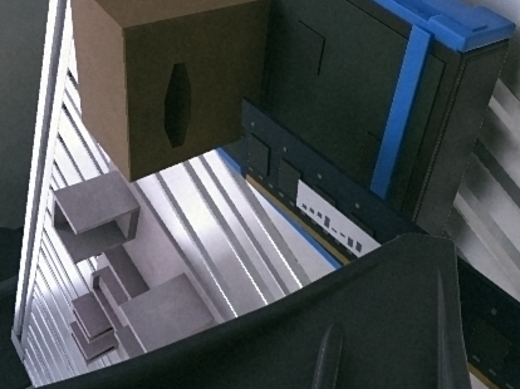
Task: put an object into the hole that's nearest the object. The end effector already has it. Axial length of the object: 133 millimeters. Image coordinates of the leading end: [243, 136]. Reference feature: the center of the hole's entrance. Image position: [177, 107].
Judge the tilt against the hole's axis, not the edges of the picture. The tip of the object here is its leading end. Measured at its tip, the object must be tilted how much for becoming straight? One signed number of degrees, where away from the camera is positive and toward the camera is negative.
-2.0°

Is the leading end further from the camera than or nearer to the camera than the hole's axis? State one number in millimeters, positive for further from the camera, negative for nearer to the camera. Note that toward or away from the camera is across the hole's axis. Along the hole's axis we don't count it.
-1.2

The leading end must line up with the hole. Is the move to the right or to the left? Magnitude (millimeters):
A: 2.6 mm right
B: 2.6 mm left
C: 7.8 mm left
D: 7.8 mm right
C

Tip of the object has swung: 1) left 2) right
1

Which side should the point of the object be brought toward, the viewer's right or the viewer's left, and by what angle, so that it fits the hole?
The viewer's right, 4.6°
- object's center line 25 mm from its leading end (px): [296, 179]
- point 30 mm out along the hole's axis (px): [228, 160]
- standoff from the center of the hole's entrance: 27.6 mm
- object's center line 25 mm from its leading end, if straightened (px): [292, 186]
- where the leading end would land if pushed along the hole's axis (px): [195, 89]
